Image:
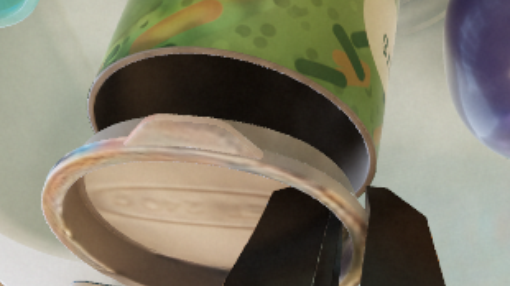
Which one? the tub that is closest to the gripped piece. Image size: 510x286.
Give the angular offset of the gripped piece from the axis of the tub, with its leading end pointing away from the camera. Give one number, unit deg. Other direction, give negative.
+4

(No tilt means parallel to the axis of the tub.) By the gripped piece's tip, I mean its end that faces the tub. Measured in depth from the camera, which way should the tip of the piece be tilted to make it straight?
Toward the camera

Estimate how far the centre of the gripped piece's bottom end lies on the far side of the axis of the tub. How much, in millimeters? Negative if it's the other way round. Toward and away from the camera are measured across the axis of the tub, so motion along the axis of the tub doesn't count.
-1.3

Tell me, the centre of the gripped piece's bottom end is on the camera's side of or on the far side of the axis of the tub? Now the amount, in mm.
Camera's side, 1.3 mm
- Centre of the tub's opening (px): (229, 147)
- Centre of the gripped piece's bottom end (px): (215, 200)
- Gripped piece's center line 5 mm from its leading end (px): (210, 221)
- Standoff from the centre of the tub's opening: 13.6 mm
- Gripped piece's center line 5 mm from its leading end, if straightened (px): (208, 221)
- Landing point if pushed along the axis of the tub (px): (231, 144)
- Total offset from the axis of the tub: 1.3 mm
